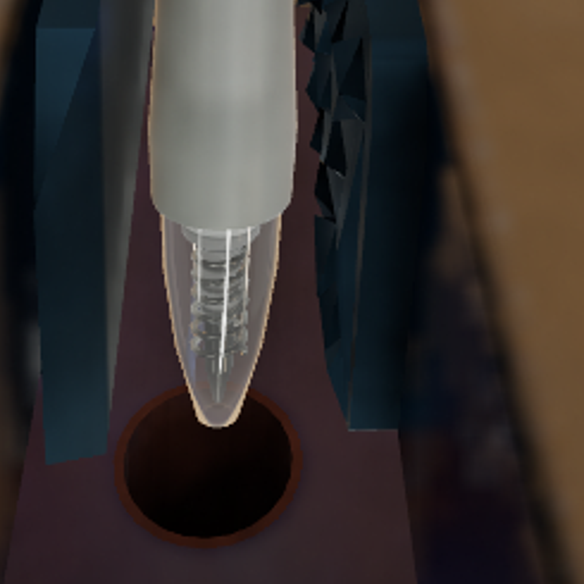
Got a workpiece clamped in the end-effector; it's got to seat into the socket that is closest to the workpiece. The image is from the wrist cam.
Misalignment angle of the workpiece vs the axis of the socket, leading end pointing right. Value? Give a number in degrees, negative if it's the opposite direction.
-0.2

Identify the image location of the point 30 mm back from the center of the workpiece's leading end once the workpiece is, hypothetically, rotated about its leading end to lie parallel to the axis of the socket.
(221, 84)

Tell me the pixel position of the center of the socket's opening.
(208, 458)

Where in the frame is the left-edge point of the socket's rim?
(123, 461)

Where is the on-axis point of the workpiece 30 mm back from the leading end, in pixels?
(223, 39)

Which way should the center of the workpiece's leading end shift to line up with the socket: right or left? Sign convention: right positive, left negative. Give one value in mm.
-0.7

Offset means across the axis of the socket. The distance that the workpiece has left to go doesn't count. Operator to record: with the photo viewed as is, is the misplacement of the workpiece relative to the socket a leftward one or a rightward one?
Rightward

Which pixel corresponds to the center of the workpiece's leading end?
(217, 414)

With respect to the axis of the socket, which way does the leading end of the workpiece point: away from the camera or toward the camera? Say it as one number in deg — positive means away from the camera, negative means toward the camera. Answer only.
-13.1

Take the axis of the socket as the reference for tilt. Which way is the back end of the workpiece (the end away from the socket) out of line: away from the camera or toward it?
Away from the camera

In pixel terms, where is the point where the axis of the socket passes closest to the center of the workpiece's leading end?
(208, 437)

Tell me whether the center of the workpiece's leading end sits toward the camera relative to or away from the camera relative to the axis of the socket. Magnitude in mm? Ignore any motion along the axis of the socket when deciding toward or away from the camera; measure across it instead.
away, 2.1 mm

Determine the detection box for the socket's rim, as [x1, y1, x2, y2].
[123, 388, 292, 538]

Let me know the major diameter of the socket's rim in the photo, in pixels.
170 px

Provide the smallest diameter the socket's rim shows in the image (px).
148 px

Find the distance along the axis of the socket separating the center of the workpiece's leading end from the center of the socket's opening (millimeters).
2.1 mm
